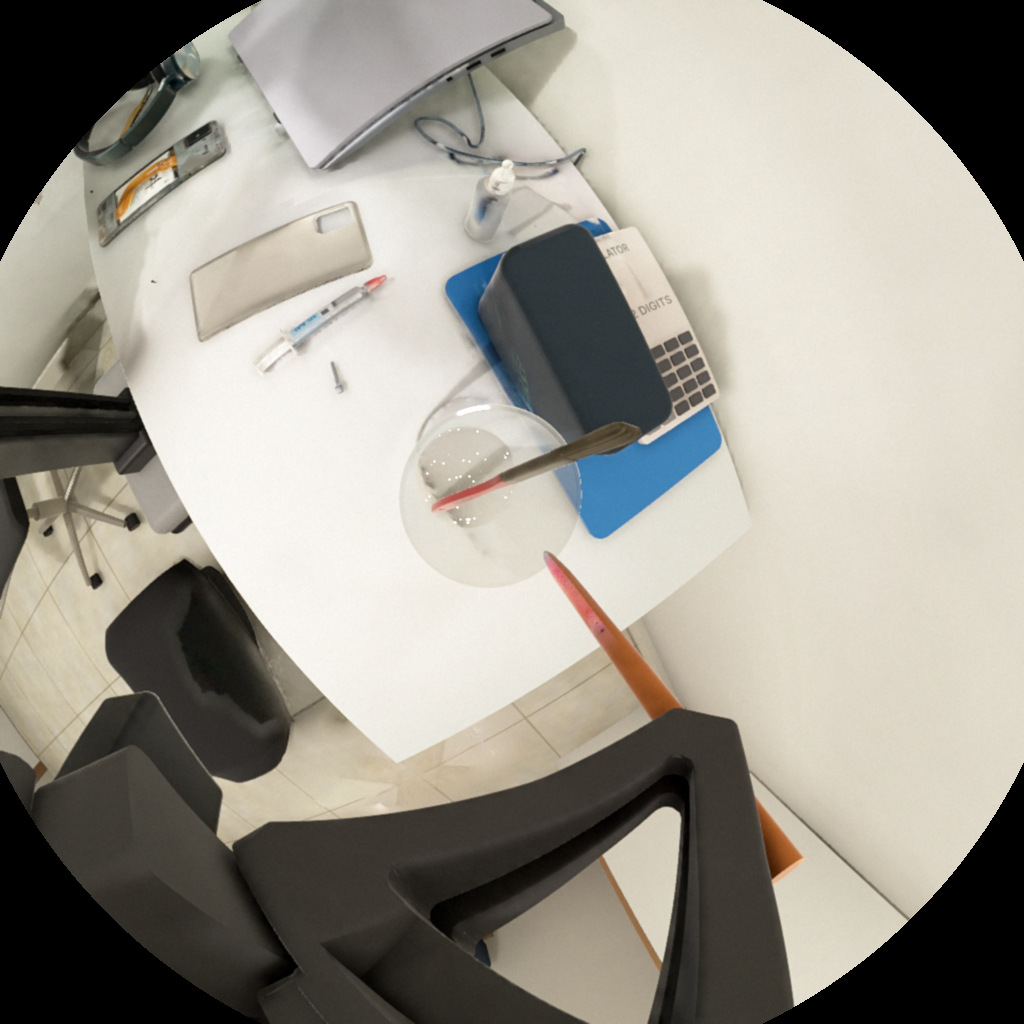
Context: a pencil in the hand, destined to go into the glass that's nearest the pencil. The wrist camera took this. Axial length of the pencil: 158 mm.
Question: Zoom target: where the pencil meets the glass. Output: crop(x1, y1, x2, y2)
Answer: crop(330, 330, 780, 780)
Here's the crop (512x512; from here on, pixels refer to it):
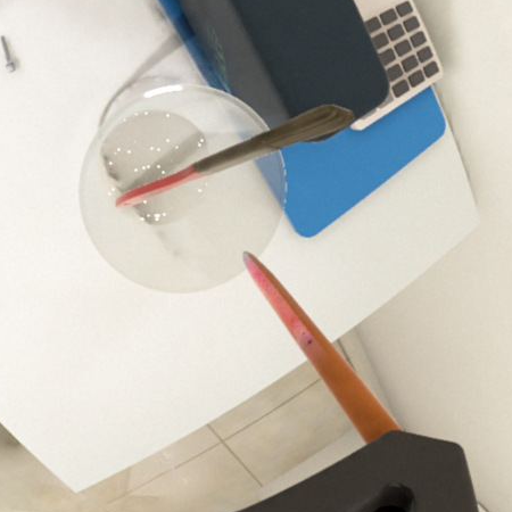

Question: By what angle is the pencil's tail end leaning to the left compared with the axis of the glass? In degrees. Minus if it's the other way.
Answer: 4

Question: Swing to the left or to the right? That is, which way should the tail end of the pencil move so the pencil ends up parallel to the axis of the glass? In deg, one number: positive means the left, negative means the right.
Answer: -4

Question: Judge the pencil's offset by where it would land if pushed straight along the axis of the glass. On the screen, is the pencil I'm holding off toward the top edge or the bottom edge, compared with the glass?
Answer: bottom

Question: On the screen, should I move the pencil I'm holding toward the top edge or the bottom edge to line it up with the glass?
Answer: top

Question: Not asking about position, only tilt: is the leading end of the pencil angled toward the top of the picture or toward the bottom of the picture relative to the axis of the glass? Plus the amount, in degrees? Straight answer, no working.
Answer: 3 degrees up
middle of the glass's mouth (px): (187, 192)
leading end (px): (245, 253)
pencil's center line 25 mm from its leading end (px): (262, 275)
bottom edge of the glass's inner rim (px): (188, 288)
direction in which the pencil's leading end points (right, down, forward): [-0.17, -0.23, 0.96]
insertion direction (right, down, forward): [-0.23, -0.17, 0.96]

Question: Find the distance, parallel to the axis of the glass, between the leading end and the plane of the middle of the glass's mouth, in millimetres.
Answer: Unclear when looking along the axis: probably 0 to 6 mm. A look from the side would settle it.
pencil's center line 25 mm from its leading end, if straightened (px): (266, 272)
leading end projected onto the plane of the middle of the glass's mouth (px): (244, 253)
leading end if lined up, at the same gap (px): (187, 192)
